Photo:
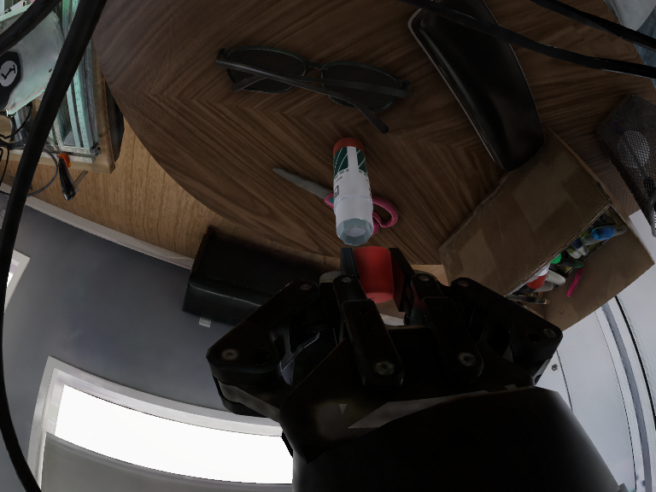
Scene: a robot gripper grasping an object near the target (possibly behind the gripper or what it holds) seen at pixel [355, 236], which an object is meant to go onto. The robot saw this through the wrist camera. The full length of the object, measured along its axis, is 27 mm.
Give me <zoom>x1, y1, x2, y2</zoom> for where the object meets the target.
<zoom>290, 180, 430, 320</zoom>
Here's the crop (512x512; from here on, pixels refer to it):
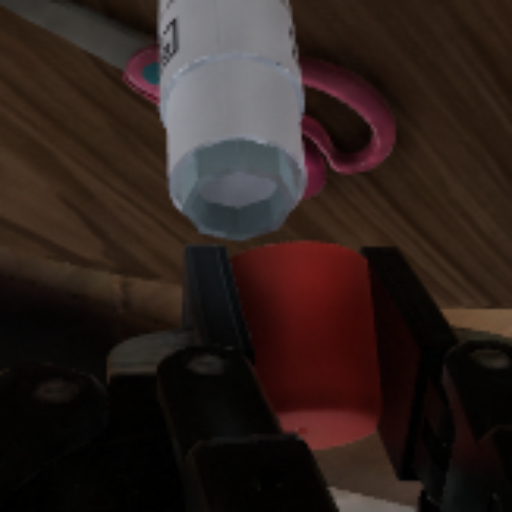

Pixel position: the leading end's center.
(290, 276)

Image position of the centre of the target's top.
(239, 205)

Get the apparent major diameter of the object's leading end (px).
161 px

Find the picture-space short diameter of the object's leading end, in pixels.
66 px

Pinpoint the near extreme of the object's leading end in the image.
(289, 241)

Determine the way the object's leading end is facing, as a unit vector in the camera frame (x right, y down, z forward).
[-0.02, -0.89, 0.45]

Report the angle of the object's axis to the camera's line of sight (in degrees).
66°

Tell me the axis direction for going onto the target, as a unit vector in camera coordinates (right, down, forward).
[0.01, -0.76, 0.64]

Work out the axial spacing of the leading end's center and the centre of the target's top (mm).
10.9 mm

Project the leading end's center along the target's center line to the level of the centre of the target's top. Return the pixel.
(285, 226)

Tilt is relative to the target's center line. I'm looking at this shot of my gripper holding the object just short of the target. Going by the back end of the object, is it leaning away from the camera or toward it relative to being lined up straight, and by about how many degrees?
Away from the camera, 13°

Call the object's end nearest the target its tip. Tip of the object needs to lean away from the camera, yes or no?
Yes

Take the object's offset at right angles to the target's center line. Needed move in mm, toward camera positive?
6.5 mm
